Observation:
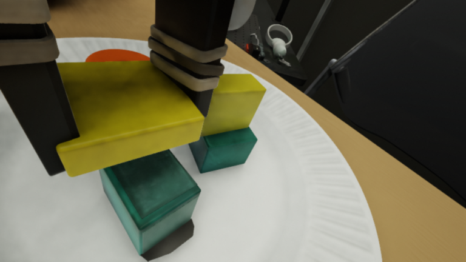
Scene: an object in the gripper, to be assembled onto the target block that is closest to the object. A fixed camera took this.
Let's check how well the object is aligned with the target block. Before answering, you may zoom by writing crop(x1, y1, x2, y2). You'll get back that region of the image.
crop(30, 32, 260, 262)
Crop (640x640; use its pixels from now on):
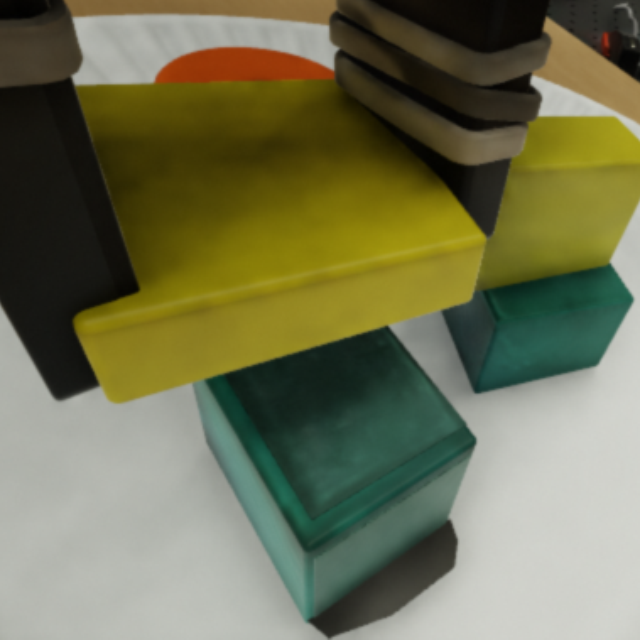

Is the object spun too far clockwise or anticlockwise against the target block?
clockwise

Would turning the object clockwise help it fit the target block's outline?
No.

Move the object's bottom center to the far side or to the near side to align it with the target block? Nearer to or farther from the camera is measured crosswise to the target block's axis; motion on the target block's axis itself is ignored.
Near side

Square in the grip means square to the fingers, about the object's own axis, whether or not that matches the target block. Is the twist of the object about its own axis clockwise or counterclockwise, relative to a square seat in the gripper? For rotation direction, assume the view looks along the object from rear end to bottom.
Clockwise

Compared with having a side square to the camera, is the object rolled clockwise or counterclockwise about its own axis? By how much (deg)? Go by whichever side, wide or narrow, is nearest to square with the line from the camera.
13° counterclockwise

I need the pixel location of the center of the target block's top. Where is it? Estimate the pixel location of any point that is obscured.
(331, 386)

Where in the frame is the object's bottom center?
(272, 238)

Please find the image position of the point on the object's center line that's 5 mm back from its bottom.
(268, 200)

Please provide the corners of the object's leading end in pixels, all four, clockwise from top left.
(60, 169), (362, 141), (474, 303), (110, 412)

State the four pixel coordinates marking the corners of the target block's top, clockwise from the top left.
(176, 332), (349, 274), (482, 438), (305, 553)

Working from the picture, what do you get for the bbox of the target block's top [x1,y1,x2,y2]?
[176, 274, 482, 553]

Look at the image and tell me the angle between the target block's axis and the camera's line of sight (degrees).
34

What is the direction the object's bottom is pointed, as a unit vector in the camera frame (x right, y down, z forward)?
[-0.28, 0.71, 0.65]

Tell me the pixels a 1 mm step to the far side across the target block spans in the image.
6.2

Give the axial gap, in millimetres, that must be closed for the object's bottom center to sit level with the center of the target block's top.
24.5 mm

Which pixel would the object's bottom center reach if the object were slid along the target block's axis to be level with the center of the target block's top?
(281, 375)

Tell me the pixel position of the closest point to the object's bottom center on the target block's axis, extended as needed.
(336, 254)
